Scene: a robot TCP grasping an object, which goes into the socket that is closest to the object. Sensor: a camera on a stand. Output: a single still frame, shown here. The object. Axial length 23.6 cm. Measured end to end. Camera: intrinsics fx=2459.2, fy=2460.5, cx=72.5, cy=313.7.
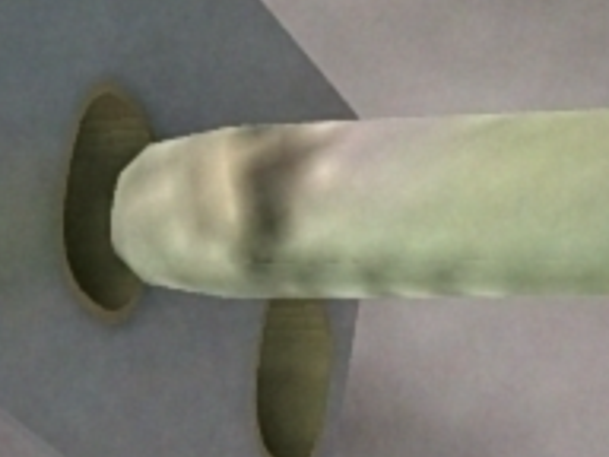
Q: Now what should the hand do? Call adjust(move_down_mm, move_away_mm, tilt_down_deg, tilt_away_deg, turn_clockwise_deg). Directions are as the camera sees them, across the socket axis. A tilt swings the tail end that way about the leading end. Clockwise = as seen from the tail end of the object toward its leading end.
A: adjust(-1.2, 1.1, -2, -5, 0)
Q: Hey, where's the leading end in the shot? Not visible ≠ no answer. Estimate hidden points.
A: (127, 214)
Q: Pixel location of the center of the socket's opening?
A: (111, 201)
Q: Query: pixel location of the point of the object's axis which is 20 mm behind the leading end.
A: (342, 209)
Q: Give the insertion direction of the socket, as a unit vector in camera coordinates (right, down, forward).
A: [-0.85, 0.04, 0.52]
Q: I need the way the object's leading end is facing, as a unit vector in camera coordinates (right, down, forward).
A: [-0.89, 0.01, 0.45]
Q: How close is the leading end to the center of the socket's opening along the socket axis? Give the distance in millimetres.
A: 2.2 mm
